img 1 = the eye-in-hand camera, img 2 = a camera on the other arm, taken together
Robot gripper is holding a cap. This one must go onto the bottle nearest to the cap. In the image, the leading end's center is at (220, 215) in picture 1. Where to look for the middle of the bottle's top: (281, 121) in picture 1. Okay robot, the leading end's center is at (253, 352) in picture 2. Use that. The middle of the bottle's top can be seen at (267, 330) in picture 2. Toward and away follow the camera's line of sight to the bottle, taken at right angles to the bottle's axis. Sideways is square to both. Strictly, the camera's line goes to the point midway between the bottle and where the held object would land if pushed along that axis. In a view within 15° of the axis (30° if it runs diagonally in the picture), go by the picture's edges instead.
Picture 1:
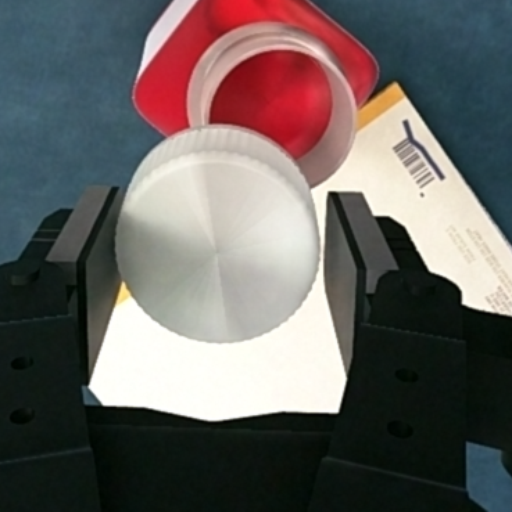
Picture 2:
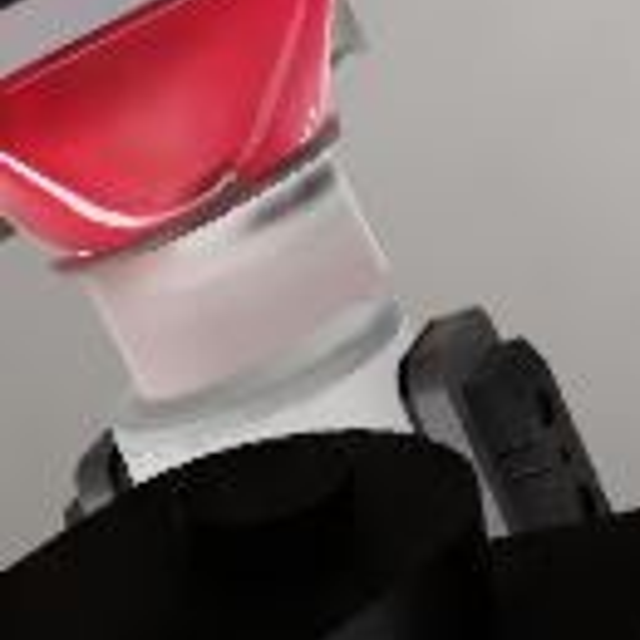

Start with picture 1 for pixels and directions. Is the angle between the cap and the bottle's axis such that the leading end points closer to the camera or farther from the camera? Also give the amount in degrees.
0°
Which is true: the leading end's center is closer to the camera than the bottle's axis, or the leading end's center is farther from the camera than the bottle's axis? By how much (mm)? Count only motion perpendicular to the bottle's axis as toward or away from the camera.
Farther, 12.7 mm
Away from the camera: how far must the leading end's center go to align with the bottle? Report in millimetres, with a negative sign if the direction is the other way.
-12.7
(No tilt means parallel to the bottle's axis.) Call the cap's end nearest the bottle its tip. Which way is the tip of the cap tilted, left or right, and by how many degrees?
Right, 6 degrees
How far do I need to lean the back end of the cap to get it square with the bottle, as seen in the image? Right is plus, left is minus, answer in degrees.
6°
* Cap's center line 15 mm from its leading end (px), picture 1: (218, 245)
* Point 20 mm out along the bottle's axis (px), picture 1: (297, 145)
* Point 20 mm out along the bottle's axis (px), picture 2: (334, 458)
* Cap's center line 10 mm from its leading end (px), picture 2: (280, 415)
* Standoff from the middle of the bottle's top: 6.2 mm
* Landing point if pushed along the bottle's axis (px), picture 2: (233, 314)
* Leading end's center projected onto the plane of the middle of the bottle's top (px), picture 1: (218, 205)
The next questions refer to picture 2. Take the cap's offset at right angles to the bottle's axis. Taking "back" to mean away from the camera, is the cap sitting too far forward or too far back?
too far back
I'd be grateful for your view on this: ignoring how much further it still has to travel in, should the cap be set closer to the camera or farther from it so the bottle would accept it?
closer
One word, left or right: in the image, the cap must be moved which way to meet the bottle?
right
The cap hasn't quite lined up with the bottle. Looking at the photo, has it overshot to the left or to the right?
It has overshot to the left.
